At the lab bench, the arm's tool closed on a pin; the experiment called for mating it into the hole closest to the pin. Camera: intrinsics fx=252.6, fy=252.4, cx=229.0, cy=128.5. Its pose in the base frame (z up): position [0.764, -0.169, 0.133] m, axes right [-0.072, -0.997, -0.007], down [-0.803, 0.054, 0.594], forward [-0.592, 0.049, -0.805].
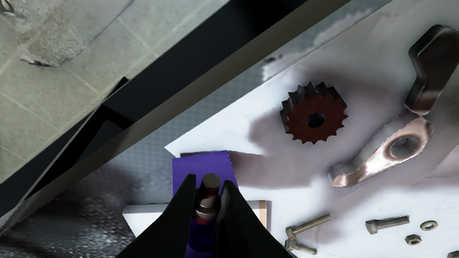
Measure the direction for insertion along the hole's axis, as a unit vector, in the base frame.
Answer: [-1.00, 0.03, 0.00]
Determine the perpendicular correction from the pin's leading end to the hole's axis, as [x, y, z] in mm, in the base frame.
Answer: [0.0, 0.0, 1.8]
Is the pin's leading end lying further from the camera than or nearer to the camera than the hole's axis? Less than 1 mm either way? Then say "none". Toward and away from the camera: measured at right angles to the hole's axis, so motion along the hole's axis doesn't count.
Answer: Further
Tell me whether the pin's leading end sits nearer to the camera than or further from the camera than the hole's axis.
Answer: Further
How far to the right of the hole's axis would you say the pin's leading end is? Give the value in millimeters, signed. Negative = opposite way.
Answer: 0
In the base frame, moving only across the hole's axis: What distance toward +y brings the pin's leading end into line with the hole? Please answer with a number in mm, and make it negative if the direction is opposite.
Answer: 0
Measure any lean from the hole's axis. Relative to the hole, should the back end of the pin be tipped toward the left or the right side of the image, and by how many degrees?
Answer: Toward the left side, 15.2 degrees
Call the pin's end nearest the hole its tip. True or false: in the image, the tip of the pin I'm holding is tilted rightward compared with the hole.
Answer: False
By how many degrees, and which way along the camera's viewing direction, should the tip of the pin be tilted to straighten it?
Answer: 5.4° toward the camera
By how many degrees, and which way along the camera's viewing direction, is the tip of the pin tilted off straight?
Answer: 5.4° away from the camera
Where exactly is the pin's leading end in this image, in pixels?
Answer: x=202, y=210
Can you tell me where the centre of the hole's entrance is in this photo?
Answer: x=205, y=232
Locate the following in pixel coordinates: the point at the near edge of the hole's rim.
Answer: x=209, y=251
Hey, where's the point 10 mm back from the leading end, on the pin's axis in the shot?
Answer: x=207, y=196
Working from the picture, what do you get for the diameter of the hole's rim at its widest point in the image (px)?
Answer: 42
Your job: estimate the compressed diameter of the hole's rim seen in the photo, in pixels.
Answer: 36
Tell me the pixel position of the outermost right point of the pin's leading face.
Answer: x=217, y=209
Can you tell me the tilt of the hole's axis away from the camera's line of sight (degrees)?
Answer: 32.2
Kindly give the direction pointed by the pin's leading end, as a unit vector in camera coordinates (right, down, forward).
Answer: [-0.23, 0.77, 0.60]
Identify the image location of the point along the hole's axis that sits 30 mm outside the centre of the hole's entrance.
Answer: x=197, y=186
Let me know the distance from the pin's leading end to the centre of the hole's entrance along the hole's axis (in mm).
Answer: 13
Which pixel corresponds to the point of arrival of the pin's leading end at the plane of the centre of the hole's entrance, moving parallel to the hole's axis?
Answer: x=205, y=228
